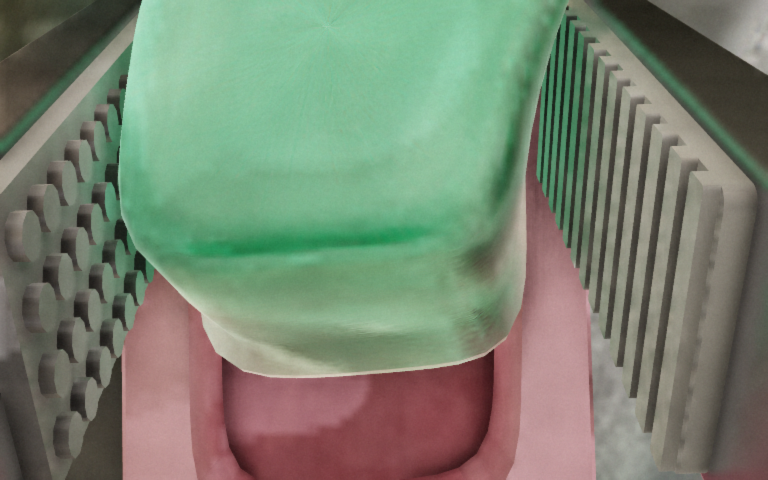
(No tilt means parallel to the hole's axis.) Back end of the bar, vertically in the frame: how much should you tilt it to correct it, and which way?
12.8°, down

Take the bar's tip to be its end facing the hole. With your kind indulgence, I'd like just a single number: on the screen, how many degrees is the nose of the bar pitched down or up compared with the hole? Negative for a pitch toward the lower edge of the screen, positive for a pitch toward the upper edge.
-12.8°

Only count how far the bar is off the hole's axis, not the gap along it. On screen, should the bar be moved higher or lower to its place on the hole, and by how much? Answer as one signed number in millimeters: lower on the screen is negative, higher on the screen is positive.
-18 mm

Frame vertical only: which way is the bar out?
Toward the top

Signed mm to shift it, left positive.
1 mm

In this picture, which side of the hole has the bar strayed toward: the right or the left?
It has strayed toward the right.

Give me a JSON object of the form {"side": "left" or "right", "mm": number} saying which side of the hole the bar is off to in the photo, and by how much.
{"side": "right", "mm": 1}
